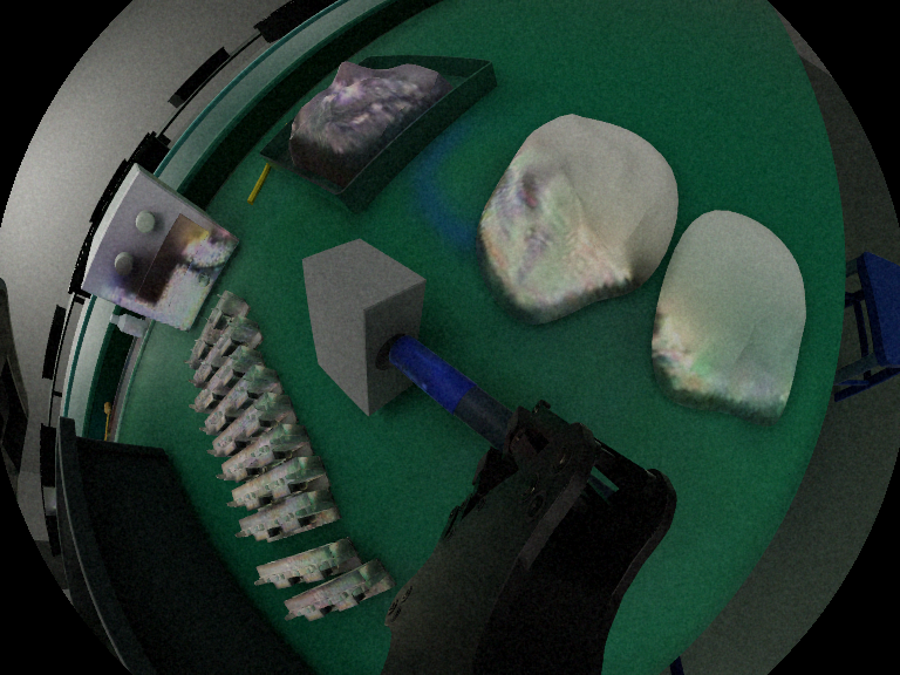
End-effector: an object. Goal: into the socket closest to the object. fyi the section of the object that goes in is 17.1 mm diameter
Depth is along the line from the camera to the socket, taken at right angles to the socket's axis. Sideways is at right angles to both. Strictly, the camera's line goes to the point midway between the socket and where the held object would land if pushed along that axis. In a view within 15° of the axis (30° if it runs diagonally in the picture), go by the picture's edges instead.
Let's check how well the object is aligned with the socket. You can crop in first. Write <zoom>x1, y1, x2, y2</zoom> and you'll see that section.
<zoom>310, 290, 490, 470</zoom>
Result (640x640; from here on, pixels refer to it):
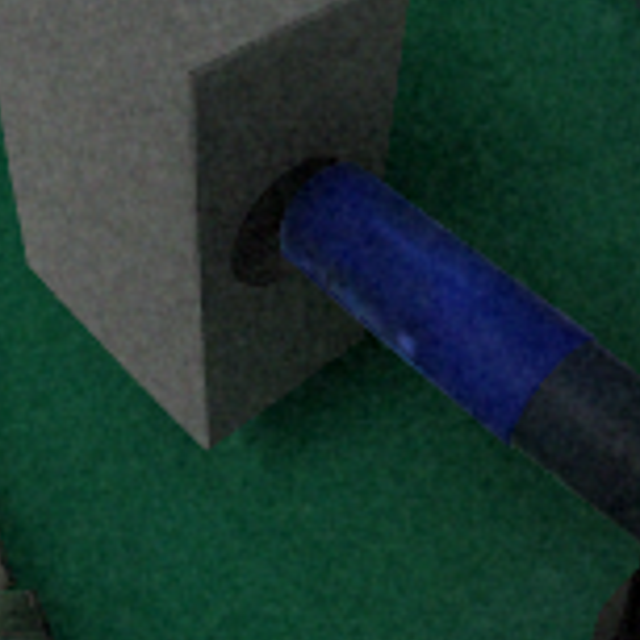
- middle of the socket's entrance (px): (292, 222)
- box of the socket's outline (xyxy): [231, 155, 349, 287]
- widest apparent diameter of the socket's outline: 158 px
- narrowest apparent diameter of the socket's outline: 78 px
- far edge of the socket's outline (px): (321, 245)
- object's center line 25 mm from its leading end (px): (451, 313)
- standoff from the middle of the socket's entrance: 2.8 mm
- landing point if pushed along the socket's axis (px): (304, 196)
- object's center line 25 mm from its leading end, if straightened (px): (451, 314)
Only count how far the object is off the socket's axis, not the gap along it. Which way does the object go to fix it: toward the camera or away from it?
Away from the camera, 1.9 mm.
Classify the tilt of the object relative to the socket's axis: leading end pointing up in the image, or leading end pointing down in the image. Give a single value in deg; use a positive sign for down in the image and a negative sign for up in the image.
0.2
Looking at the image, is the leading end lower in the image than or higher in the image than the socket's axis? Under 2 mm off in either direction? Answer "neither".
higher
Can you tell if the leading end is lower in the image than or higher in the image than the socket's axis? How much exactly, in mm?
3.9 mm higher
